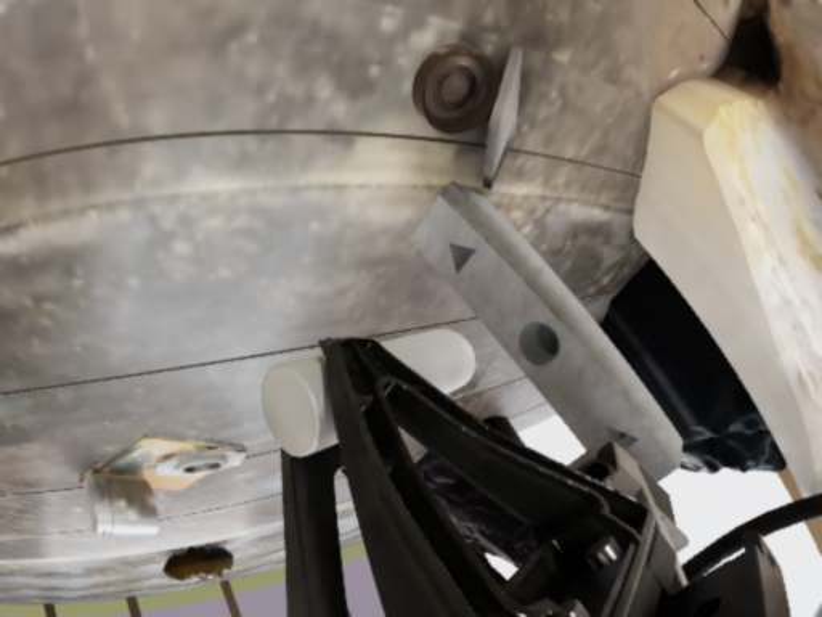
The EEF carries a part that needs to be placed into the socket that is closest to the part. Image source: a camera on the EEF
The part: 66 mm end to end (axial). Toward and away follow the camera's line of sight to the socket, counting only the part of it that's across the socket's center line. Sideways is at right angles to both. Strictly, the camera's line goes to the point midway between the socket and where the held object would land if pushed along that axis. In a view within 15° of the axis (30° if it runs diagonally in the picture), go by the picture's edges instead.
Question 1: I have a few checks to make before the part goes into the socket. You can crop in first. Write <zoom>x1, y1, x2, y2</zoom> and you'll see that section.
<zoom>210, 120, 590, 500</zoom>
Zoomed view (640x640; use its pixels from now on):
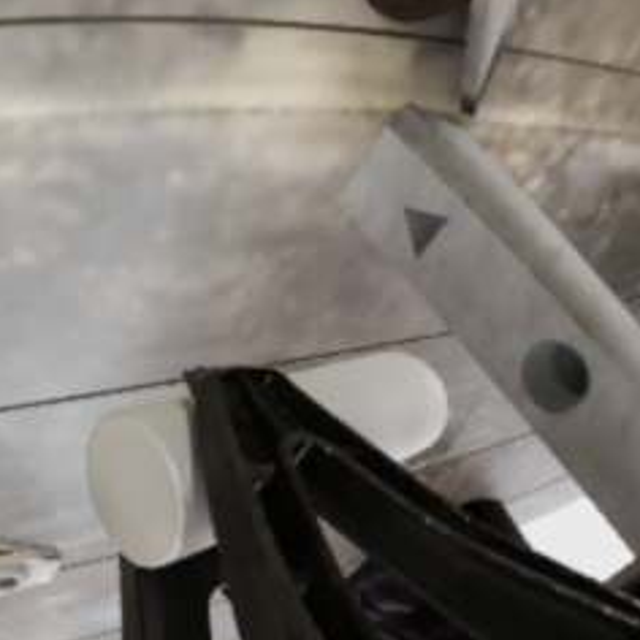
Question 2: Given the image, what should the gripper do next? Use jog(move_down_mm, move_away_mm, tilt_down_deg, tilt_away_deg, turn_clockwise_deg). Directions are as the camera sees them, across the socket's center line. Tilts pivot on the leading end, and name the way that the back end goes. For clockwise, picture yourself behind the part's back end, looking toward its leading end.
jog(7.2, 0.0, -1, 6, 0)
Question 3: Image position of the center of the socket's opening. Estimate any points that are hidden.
(554, 376)
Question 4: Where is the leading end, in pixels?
(402, 401)
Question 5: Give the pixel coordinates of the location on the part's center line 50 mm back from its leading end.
(226, 458)
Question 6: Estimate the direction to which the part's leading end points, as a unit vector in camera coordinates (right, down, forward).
[0.55, -0.05, 0.83]
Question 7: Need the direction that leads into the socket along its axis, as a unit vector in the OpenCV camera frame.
[0.64, -0.09, 0.76]
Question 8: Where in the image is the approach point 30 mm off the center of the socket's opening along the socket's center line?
(510, 395)
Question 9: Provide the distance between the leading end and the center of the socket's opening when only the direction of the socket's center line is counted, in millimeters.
73.4 mm
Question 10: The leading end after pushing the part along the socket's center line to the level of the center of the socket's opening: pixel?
(545, 352)
